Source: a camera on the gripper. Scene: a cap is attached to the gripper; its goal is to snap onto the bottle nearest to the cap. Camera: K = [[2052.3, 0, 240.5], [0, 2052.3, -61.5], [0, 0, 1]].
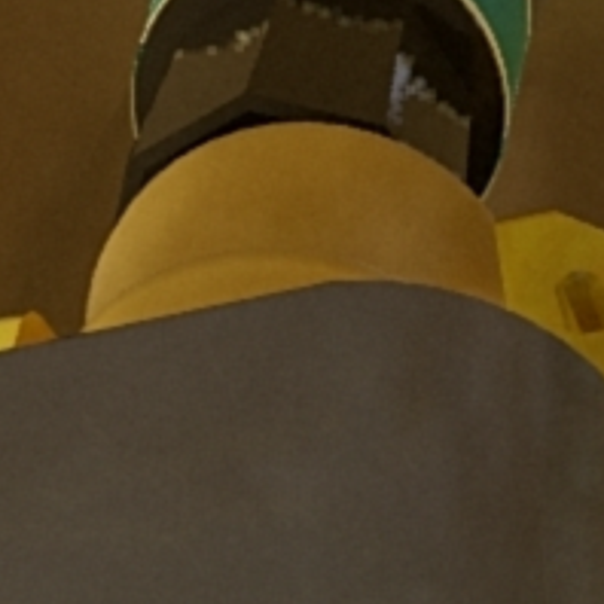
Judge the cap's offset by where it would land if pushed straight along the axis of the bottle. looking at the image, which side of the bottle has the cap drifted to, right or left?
right
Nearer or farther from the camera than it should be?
farther
